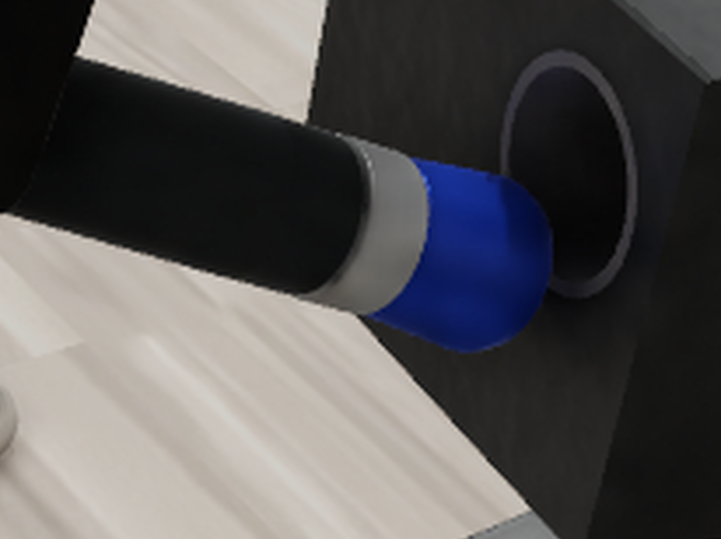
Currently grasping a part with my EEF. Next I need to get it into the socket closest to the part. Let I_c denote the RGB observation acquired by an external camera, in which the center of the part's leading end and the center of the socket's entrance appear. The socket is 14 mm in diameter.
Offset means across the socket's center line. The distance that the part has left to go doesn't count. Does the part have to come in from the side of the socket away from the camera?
Yes
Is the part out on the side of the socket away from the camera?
Yes
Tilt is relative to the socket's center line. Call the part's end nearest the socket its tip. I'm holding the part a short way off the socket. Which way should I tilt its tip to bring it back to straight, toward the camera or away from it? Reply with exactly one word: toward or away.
toward
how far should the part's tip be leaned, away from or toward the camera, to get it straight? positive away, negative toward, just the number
-10°
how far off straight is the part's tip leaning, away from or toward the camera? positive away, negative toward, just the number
+10°
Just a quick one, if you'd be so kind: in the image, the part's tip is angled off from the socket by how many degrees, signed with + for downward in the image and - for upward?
+19°
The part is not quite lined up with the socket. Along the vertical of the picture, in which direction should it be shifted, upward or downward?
Upward
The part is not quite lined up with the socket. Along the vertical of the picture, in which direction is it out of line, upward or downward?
Downward
